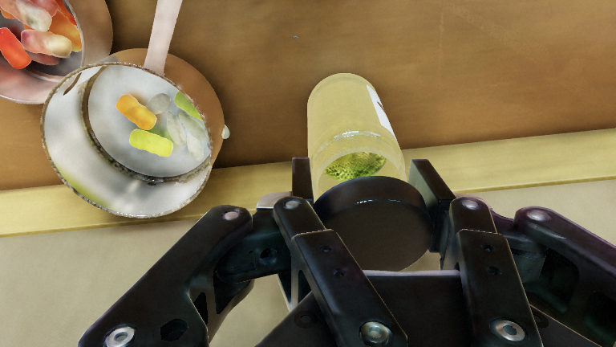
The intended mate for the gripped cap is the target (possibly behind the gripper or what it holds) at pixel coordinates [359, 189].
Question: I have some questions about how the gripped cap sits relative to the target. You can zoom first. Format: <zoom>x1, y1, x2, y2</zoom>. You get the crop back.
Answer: <zoom>230, 110, 440, 320</zoom>
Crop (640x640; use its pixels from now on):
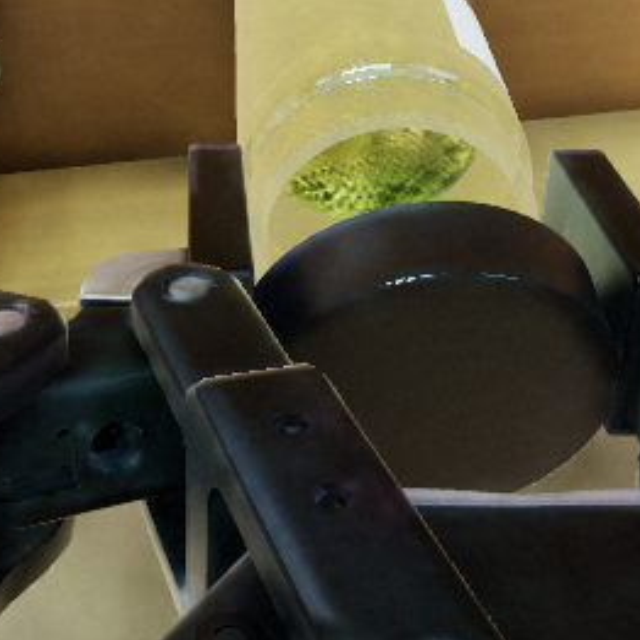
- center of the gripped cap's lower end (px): (414, 331)
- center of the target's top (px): (393, 241)
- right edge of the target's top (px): (540, 213)
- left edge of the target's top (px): (251, 269)
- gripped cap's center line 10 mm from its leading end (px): (428, 396)
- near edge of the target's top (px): (368, 116)
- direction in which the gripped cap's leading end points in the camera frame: [-0.06, -0.67, 0.74]
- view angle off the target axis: 35 degrees
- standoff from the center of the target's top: 16 mm
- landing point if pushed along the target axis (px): (399, 258)
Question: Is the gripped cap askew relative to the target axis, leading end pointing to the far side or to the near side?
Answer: near side
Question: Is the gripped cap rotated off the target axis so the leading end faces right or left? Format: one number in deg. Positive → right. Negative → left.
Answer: -1
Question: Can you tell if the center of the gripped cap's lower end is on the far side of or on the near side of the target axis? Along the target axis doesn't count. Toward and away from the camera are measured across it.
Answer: far side
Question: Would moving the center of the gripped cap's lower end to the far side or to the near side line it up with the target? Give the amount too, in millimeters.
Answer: 3 mm to the near side
